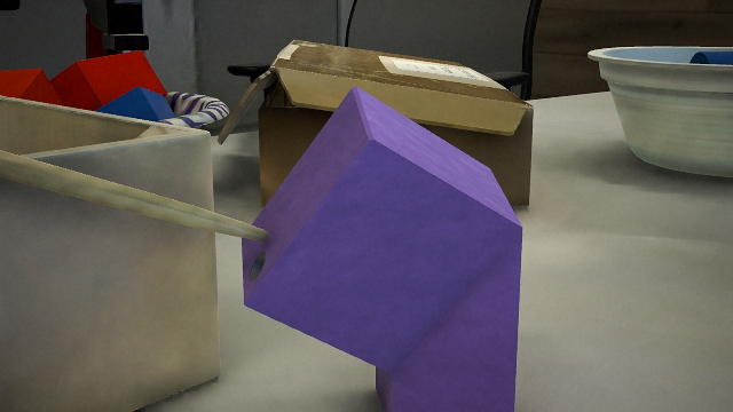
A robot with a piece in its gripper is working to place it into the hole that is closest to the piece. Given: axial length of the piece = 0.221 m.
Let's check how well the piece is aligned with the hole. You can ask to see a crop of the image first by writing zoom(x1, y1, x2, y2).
zoom(140, 140, 330, 330)
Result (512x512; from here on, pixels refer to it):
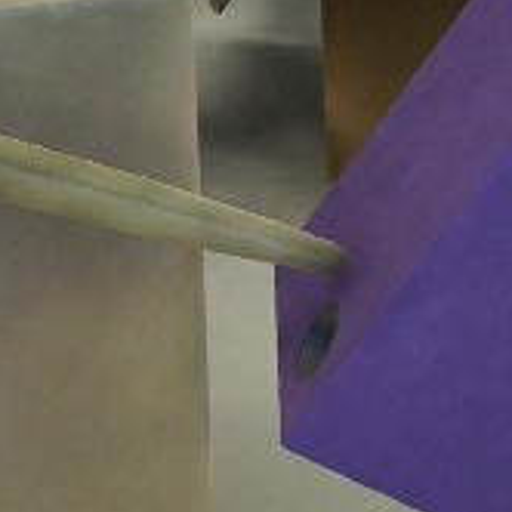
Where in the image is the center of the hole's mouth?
(317, 342)
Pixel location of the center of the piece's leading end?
(341, 261)
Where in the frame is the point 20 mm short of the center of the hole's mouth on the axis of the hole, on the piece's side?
(82, 227)
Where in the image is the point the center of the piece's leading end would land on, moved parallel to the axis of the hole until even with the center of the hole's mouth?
(354, 267)
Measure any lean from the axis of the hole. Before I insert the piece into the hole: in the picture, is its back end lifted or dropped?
Dropped
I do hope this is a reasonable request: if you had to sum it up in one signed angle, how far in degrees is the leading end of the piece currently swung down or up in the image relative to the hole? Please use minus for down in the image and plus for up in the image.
+11°
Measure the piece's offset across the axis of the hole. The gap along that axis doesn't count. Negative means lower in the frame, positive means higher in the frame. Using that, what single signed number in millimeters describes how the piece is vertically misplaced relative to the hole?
+6.3 mm
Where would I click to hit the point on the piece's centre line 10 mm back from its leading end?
(216, 226)
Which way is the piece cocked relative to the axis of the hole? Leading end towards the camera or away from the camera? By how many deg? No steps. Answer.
2° towards
